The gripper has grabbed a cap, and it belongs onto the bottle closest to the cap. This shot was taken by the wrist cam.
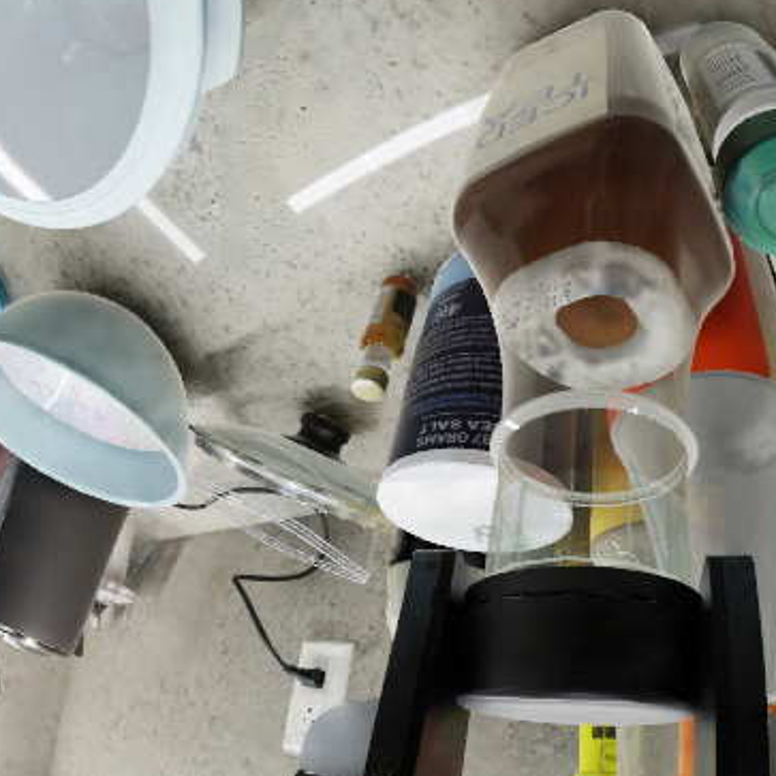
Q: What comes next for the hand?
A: It's lined up and straight, so slide it straight on.
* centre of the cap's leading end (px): (584, 605)
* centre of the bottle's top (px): (585, 595)
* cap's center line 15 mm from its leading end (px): (579, 695)
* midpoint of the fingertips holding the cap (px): (584, 579)
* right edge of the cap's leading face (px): (702, 608)
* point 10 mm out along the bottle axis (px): (581, 654)
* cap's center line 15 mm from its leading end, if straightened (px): (578, 695)
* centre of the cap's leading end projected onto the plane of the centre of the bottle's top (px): (584, 595)
